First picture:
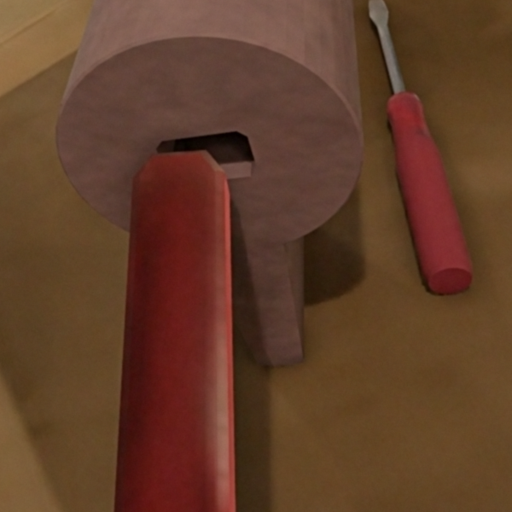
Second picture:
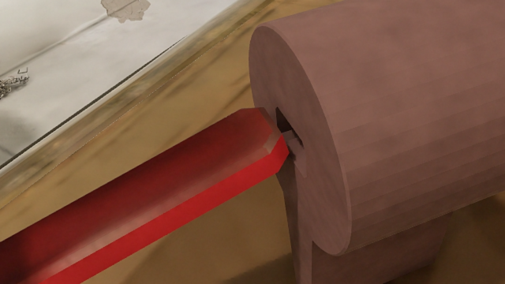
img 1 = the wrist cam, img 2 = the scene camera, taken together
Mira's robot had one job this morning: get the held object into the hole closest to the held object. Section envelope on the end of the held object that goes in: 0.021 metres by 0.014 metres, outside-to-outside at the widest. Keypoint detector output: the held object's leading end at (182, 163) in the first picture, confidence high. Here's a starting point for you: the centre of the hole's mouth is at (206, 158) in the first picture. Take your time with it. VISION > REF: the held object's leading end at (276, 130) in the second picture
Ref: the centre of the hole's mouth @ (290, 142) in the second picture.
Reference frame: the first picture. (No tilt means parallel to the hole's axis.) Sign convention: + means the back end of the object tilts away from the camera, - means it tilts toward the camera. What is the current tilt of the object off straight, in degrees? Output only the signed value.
+13
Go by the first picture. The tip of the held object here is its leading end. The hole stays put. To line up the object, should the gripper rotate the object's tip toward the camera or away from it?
Rotate the tip 13° away from the camera.
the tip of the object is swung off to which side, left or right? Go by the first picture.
left
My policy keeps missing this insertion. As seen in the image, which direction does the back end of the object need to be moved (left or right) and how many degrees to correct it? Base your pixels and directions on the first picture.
Left, 5 degrees
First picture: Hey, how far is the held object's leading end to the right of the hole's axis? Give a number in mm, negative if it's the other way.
-5.5
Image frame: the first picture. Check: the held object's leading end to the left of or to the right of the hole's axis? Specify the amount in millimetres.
5.5 mm left
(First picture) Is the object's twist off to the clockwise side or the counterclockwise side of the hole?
clockwise
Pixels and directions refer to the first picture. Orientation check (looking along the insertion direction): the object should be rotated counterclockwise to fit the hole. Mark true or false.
True
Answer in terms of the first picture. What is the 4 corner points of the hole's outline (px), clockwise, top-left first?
(153, 142), (245, 129), (259, 175), (171, 185)
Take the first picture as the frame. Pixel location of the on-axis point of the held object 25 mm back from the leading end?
(179, 262)
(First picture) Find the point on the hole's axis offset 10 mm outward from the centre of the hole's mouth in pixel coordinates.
(203, 190)
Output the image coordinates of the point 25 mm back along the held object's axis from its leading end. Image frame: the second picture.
(204, 169)
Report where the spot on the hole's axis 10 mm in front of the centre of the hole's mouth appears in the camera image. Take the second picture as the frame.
(259, 152)
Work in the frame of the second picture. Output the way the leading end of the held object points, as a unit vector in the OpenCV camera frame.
[0.88, -0.48, 0.04]
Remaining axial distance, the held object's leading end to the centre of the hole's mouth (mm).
2.2 mm
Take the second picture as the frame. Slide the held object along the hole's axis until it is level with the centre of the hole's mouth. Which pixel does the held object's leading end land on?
(283, 127)
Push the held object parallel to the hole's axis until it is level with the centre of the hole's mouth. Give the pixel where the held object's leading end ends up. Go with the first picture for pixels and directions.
(183, 156)
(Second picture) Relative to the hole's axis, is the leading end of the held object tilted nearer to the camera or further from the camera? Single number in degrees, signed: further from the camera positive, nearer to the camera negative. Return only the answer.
-9
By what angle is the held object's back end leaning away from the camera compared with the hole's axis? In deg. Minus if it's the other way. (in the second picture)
9
